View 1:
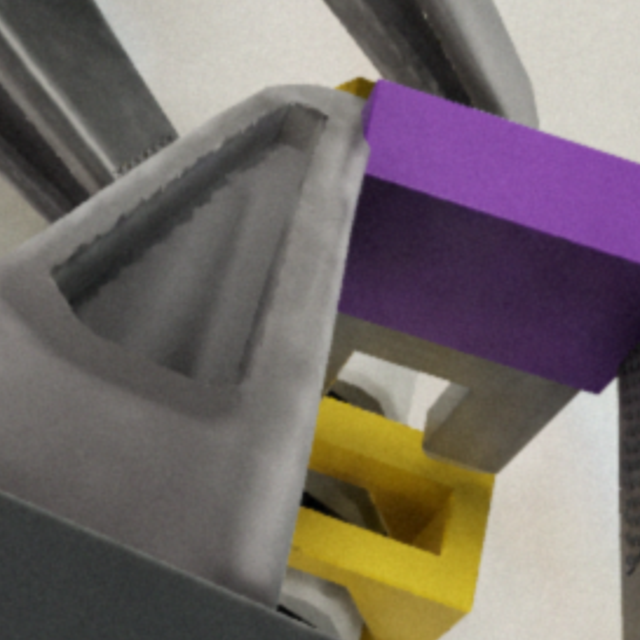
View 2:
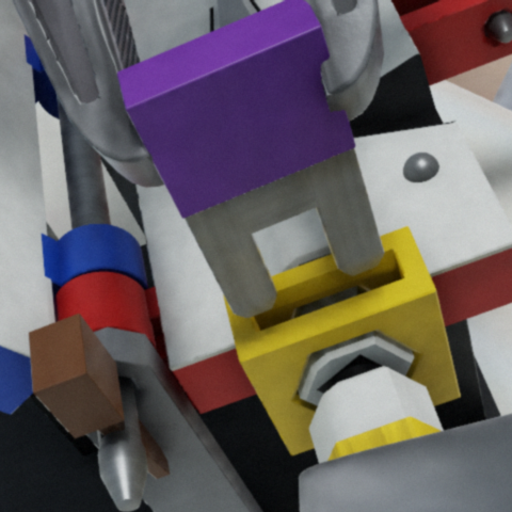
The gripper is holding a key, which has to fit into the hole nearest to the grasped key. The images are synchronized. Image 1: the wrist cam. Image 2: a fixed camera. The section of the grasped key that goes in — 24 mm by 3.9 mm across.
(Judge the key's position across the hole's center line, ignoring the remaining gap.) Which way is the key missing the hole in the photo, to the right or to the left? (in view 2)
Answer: It's missing it to the left.
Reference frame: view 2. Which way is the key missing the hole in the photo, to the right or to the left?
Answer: It's missing it to the left.
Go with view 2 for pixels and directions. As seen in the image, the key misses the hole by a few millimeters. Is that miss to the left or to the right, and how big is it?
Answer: To the left, 1.9 mm
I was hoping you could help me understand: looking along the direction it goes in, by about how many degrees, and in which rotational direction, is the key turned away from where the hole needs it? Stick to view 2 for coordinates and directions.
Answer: 2° counterclockwise
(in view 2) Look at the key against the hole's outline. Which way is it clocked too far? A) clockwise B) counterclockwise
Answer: B
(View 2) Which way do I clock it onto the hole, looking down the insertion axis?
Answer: Clockwise
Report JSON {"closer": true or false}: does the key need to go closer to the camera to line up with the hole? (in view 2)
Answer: {"closer": false}
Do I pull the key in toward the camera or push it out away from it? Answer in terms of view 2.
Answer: Push it out away from the camera, 3.2 mm.
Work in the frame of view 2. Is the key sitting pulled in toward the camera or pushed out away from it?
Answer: Pulled in toward the camera, 3.2 mm.
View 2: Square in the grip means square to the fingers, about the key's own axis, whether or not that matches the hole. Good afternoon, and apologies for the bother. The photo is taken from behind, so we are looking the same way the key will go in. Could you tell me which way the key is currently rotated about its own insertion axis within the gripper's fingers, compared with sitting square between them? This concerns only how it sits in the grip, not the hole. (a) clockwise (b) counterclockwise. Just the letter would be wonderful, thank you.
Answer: b
